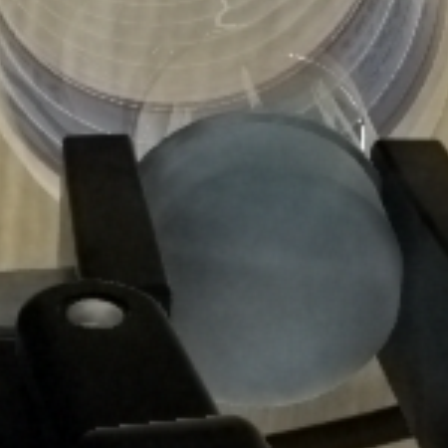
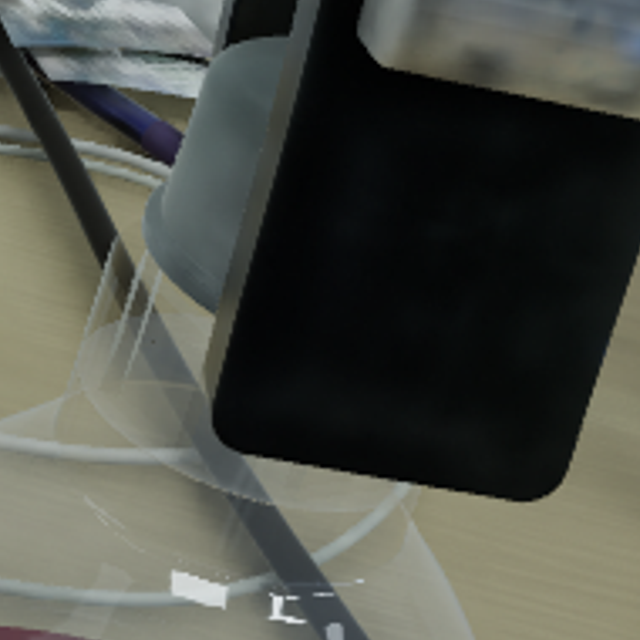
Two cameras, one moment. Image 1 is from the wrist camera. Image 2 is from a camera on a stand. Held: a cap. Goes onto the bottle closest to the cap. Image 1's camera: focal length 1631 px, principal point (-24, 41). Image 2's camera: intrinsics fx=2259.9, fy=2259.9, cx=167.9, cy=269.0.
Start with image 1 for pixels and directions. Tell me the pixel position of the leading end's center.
(248, 234)

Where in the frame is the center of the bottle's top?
(269, 194)

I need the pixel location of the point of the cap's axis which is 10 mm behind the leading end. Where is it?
(264, 285)

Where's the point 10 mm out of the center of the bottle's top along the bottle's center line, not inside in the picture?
(285, 242)

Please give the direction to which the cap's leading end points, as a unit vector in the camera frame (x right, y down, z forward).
[0.00, -0.39, 0.92]

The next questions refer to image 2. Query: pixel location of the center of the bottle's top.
(291, 297)

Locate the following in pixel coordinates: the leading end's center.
(352, 284)

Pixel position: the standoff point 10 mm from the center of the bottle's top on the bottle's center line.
(337, 165)

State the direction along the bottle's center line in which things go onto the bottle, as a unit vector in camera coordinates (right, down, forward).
[-0.28, 0.87, 0.40]

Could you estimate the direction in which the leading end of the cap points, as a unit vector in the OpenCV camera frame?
[-0.28, 0.88, 0.39]

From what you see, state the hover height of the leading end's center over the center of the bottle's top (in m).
0.0030

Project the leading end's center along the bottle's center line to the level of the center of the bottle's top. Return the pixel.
(338, 324)

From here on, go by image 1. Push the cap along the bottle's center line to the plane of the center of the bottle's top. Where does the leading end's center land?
(244, 220)

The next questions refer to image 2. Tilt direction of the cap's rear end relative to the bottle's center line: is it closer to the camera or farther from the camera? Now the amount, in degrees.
1 deg farther

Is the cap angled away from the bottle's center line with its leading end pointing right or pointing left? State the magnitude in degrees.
0 deg

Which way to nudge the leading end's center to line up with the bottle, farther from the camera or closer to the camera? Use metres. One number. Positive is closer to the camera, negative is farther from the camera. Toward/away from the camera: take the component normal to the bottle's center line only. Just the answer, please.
-0.0016

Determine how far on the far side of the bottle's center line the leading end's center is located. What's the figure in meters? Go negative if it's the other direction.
-0.0016

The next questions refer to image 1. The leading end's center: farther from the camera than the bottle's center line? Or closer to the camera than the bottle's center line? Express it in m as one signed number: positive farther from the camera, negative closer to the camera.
0.0021

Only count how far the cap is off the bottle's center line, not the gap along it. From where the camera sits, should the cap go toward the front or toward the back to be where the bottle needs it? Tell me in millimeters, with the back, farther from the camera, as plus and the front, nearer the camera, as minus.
-2.1 mm

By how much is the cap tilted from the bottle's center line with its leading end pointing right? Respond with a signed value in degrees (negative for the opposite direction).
-1

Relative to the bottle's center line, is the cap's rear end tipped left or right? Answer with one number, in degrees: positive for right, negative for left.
1
